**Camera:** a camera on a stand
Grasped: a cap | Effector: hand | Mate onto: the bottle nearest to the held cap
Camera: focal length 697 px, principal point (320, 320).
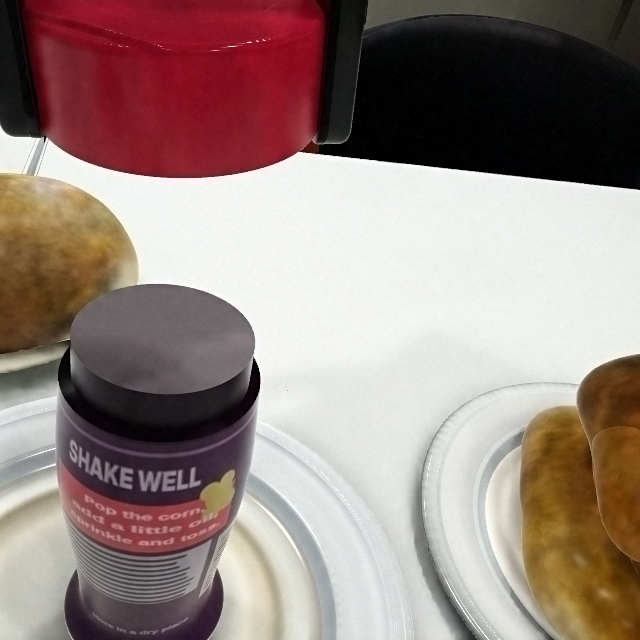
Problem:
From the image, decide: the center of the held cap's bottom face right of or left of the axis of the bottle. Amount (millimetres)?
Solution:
0 mm
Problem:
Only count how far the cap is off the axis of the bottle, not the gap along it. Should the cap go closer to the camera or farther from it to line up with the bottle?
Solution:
Farther
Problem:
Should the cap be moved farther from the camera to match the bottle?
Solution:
Yes
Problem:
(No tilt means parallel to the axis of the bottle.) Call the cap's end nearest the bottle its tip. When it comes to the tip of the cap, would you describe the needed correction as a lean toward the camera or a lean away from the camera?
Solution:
Toward
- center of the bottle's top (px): (165, 333)
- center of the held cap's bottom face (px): (183, 114)
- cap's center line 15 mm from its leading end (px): (179, 29)
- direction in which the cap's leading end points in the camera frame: [-0.08, 0.77, 0.63]
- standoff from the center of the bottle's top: 54 mm
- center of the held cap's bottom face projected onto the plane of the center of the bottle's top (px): (166, 348)
